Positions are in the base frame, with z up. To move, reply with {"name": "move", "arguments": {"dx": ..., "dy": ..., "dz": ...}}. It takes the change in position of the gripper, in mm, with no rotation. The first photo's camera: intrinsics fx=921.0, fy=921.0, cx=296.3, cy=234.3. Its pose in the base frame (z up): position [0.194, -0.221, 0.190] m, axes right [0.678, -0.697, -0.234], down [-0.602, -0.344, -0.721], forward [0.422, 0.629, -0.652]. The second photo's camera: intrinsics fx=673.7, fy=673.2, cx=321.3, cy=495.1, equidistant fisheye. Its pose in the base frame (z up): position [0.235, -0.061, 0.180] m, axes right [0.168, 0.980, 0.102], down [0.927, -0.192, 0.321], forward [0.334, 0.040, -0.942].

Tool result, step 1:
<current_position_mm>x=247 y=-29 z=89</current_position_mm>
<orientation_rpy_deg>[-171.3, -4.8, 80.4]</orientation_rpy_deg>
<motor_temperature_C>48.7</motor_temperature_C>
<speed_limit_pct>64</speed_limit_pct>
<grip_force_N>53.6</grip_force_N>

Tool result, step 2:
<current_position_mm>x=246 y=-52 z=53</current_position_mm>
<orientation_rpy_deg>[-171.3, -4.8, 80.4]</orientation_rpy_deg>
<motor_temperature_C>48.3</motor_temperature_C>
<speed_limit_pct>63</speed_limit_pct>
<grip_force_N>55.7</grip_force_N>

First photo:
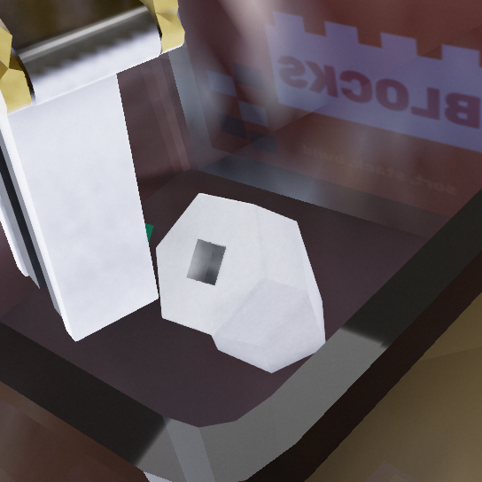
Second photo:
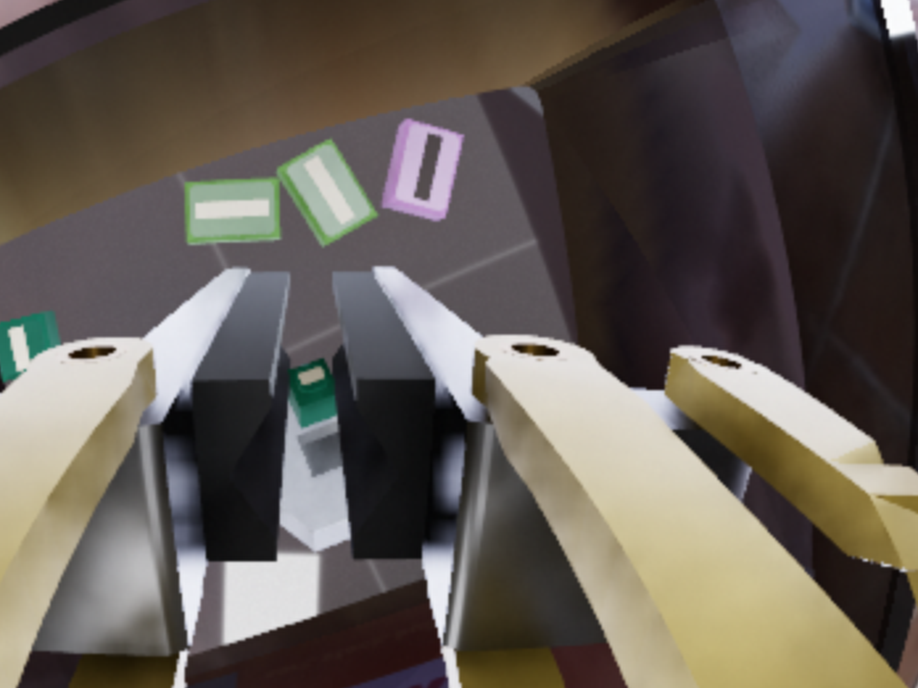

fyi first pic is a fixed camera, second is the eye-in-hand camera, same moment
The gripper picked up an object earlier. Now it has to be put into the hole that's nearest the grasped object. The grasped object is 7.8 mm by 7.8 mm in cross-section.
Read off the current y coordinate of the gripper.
-52
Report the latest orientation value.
[-171.3, -4.8, 80.4]
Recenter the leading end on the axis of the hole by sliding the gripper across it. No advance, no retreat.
{"name": "move", "arguments": {"dx": -1, "dy": 3, "dz": -1}}
